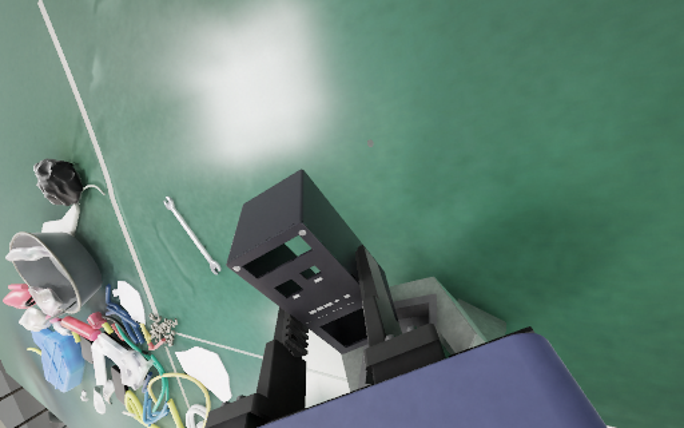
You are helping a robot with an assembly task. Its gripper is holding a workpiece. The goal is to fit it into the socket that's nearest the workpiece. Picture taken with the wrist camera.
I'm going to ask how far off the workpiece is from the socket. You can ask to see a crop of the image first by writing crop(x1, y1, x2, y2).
crop(220, 88, 560, 428)
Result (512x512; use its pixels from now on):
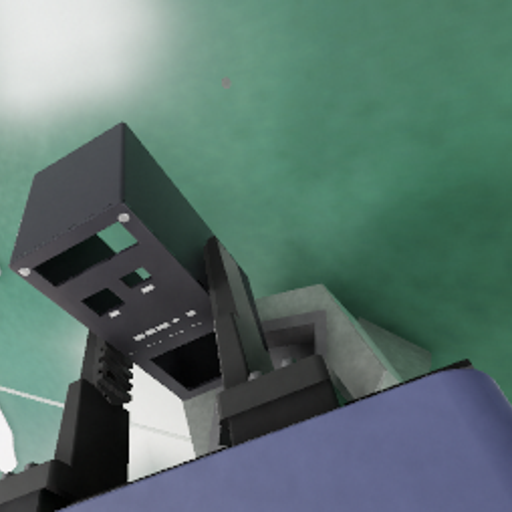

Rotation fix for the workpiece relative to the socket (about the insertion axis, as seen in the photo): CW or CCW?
CW

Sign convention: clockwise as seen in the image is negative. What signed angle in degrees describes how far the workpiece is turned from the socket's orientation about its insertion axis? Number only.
19.1

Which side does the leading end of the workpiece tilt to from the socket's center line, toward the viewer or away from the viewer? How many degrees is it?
away, 7.3°

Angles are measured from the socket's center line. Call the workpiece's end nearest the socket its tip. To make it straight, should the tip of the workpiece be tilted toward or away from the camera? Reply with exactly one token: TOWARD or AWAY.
TOWARD

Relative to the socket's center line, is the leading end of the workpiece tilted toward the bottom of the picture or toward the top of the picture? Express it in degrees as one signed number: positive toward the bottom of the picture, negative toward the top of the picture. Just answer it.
4.5

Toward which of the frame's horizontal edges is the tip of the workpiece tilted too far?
Toward the bottom edge

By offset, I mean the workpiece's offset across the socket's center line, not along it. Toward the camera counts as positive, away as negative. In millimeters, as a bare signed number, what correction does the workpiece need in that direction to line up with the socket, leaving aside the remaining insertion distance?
18.2

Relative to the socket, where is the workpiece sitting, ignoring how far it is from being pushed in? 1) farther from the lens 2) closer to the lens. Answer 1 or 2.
1

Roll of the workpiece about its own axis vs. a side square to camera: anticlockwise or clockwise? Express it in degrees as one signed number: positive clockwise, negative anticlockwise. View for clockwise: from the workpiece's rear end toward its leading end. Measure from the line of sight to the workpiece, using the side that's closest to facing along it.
29.0

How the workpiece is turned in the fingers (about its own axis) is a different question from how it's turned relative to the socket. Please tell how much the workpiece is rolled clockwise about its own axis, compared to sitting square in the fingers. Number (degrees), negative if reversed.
-0.3

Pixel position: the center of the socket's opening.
(267, 383)

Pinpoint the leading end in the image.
(218, 335)

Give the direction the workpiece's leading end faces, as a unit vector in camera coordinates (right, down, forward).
[0.51, 0.65, 0.56]

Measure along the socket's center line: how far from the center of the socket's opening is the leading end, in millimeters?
19.4 mm

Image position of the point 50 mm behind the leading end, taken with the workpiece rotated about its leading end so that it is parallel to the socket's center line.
(138, 273)
